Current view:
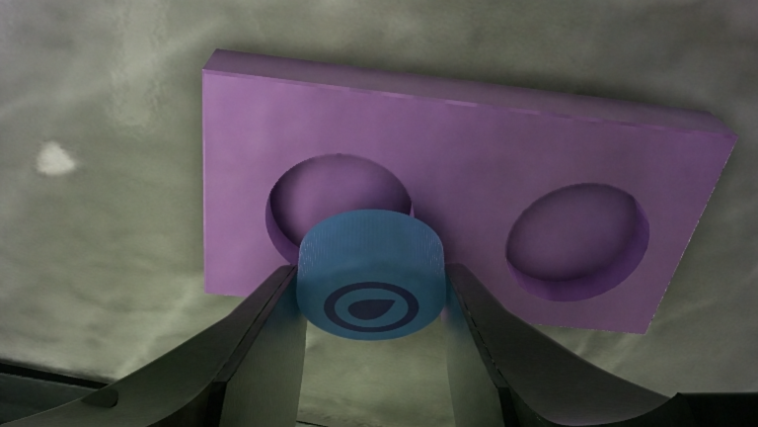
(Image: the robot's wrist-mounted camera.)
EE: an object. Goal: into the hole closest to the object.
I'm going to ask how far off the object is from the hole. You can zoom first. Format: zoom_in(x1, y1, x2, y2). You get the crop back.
zoom_in(200, 60, 520, 380)
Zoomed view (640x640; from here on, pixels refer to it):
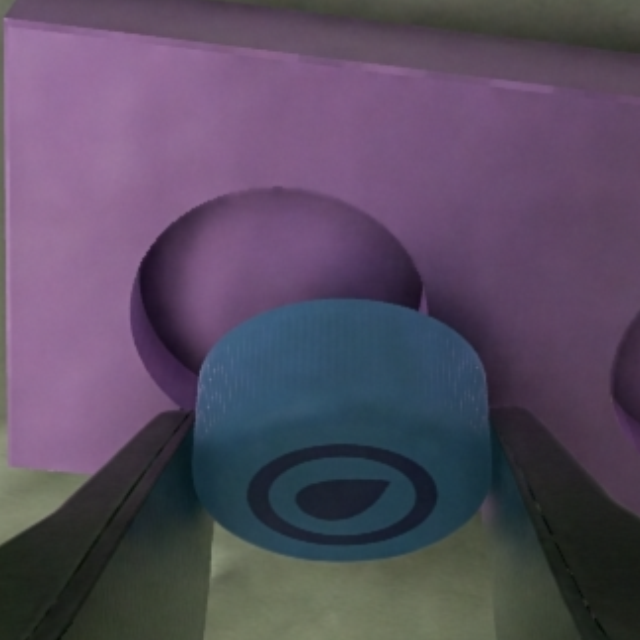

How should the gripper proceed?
Tilt the object's rear end 18° toward the camera, pivoting on its leading end. Shift the object 7.6 mm left and 4.8 mm toward the camera. Then push it straight in.

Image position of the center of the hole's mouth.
(279, 321)

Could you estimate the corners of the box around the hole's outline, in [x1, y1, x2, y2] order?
[129, 188, 426, 439]

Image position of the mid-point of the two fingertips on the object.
(341, 395)

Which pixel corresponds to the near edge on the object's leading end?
(348, 298)

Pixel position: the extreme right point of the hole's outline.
(427, 325)

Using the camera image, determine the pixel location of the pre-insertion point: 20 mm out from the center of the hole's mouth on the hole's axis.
(272, 423)

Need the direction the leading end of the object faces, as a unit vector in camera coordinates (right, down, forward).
[-0.01, -0.76, 0.64]

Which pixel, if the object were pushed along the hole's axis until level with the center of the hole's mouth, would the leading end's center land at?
(342, 357)

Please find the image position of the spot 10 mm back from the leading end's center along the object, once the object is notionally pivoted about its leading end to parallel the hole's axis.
(343, 445)
